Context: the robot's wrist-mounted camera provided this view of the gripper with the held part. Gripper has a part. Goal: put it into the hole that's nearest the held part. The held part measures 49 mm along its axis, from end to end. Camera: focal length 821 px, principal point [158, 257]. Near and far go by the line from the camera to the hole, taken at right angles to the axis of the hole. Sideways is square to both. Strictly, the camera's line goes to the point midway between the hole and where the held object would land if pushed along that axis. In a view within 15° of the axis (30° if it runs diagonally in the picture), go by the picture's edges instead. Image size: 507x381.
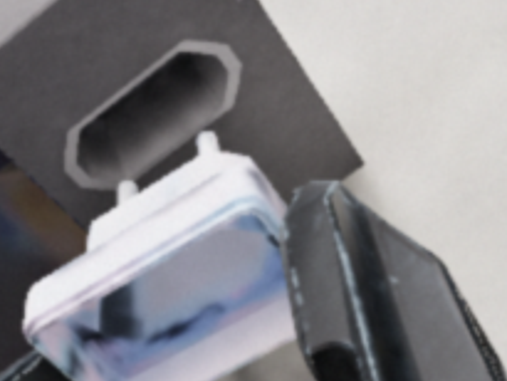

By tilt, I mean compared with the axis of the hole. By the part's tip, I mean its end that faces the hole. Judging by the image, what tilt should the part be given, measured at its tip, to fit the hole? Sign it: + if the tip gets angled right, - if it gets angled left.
-9.8°
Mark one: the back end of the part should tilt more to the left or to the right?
right
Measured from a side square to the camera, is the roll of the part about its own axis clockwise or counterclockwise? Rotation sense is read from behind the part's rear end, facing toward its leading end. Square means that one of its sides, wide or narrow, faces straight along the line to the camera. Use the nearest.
counterclockwise
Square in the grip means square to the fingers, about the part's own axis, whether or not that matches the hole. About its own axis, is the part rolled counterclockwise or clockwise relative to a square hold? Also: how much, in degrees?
1.4 degrees counterclockwise
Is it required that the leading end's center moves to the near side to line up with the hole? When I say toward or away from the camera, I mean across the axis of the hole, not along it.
yes
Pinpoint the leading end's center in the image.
[166, 160]
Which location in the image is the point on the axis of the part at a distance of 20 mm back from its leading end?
[172, 218]
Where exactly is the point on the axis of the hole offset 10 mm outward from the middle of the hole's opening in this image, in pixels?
[162, 141]
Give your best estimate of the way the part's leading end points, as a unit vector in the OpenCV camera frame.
[-0.05, -0.61, 0.79]
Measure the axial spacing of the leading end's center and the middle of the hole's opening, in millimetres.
13
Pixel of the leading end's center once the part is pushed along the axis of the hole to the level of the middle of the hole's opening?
[152, 131]
